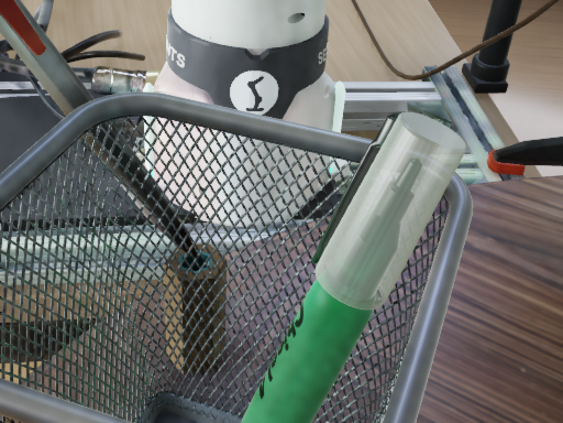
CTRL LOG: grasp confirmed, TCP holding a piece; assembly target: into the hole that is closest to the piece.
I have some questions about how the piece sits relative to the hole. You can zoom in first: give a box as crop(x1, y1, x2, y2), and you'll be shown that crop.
crop(130, 190, 240, 300)
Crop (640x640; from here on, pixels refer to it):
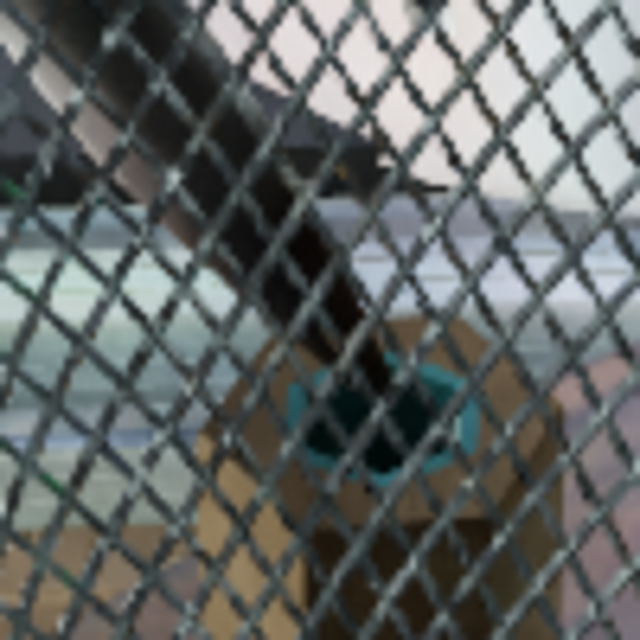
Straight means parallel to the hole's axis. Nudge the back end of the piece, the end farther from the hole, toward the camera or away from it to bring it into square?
Away from it
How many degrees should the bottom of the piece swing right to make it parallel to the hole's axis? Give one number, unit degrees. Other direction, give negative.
-29
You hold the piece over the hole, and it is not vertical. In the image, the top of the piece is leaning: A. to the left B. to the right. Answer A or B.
A
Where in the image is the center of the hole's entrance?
[381, 417]
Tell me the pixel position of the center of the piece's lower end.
[386, 397]
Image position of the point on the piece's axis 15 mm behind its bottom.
[248, 217]
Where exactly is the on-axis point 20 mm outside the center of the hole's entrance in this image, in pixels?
[380, 128]
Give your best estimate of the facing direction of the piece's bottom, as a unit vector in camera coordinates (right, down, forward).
[0.42, 0.67, 0.61]
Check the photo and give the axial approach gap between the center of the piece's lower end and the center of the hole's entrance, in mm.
1.7 mm
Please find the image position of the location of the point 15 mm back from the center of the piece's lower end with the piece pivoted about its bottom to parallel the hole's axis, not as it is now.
[385, 181]
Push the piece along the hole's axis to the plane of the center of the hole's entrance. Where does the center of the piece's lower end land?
[387, 421]
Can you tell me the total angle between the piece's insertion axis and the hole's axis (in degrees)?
29°
